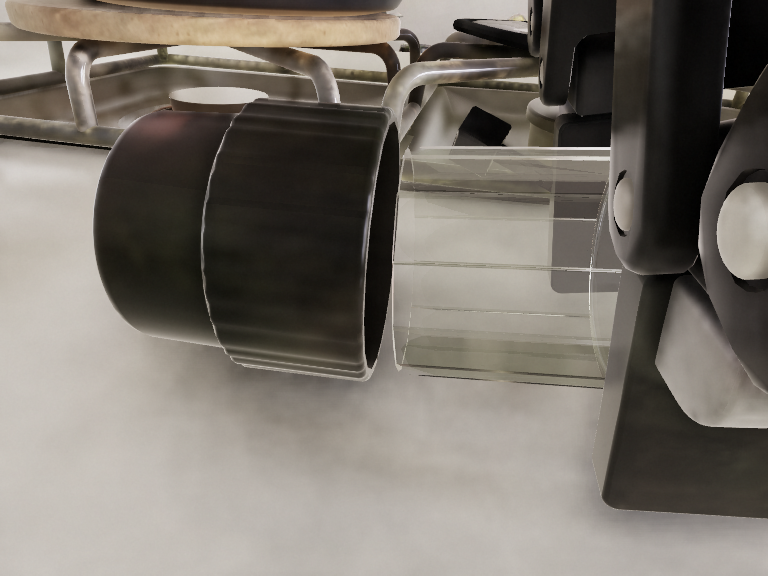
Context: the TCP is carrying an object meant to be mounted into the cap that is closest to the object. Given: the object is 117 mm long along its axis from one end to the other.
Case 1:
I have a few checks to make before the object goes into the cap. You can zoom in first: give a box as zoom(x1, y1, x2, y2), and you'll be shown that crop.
zoom(210, 0, 680, 470)
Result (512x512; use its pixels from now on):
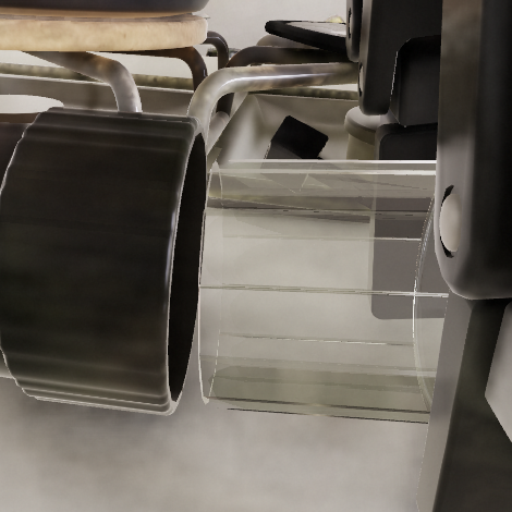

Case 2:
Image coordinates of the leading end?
[212, 284]

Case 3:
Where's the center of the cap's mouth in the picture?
[189, 270]

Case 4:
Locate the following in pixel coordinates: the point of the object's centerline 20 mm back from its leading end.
[347, 290]

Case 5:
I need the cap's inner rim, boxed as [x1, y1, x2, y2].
[167, 134, 205, 401]

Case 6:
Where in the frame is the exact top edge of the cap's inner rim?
[203, 136]

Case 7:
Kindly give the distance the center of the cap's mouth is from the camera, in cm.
7.9 cm

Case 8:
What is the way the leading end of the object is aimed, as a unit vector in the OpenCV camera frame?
[-0.99, -0.05, 0.13]

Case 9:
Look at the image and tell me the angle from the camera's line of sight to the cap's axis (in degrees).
84.2

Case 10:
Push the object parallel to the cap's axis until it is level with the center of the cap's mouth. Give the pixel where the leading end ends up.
[189, 282]

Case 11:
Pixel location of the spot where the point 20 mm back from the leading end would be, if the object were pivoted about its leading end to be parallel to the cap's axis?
[345, 298]

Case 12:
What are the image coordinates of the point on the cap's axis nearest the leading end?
[212, 272]

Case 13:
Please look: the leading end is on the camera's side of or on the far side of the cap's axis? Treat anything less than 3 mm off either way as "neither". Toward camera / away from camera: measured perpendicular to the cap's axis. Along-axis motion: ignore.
neither

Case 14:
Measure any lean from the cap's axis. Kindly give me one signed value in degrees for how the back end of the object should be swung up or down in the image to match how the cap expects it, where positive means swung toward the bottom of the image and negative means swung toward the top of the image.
+3.4°

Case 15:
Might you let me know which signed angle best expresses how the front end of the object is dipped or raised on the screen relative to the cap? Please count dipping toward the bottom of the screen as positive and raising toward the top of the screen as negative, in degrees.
+3.4°

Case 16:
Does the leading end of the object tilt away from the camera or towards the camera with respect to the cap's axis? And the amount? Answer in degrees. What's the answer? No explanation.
1.9° away

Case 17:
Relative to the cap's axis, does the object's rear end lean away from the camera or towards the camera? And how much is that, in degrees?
1.9° towards

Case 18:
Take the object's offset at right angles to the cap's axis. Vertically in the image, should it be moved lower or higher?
Higher
